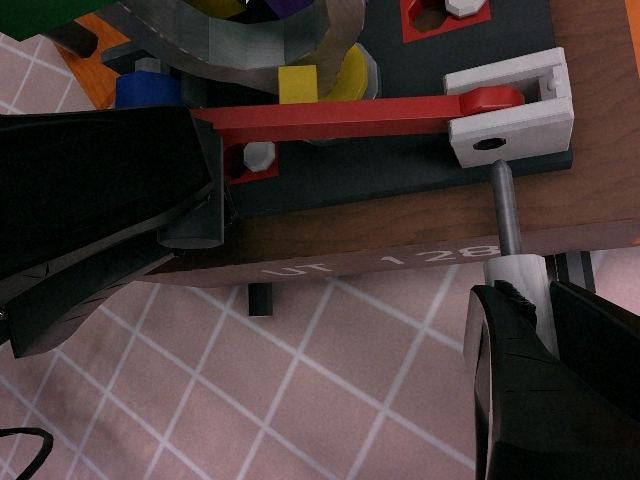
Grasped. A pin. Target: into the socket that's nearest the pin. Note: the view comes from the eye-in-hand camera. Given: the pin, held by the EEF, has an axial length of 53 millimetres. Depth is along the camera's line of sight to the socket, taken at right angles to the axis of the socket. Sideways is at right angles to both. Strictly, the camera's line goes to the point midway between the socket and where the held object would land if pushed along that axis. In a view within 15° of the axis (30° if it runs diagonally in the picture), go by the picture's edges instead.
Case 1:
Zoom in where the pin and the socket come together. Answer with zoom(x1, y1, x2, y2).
zoom(450, 120, 620, 290)
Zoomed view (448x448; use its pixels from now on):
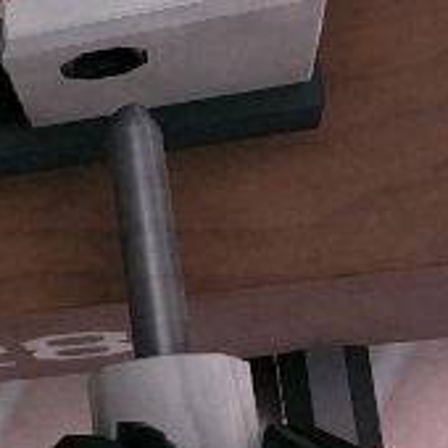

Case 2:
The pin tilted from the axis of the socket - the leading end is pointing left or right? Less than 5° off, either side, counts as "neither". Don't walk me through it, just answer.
neither

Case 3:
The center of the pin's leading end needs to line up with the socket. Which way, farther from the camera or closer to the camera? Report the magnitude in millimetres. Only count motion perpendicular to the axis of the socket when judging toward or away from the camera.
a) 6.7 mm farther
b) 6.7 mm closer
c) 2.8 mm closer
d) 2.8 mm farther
c

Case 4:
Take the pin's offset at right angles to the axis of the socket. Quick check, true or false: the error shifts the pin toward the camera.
False

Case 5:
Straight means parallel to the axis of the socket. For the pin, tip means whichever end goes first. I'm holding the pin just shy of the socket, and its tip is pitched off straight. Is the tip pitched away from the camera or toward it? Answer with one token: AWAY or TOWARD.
AWAY

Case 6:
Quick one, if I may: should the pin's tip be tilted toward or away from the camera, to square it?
Toward

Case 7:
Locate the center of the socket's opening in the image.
[103, 63]

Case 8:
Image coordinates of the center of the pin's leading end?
[129, 107]

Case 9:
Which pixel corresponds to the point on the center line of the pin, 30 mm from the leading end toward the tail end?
[171, 410]

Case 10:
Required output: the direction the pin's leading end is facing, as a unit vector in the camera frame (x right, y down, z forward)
[-0.03, -0.97, 0.26]

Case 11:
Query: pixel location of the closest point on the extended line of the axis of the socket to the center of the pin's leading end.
[108, 102]

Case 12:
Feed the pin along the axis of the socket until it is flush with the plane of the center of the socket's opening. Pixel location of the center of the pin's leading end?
[125, 69]
